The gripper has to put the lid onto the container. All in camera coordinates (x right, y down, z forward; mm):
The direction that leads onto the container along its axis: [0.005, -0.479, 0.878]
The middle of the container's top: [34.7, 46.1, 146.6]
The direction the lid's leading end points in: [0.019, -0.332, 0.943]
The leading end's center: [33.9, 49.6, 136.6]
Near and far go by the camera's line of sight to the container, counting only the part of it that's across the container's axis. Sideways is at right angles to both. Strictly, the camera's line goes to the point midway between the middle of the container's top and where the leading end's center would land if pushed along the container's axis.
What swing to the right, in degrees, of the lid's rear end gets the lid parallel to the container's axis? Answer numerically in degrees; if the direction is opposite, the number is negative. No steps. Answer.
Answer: -2
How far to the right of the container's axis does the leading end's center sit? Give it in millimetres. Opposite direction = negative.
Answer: 0
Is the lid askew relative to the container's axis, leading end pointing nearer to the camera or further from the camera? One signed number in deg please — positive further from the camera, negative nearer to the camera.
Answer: 9
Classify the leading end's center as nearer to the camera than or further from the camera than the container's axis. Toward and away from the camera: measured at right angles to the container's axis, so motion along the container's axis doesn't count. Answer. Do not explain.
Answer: Nearer
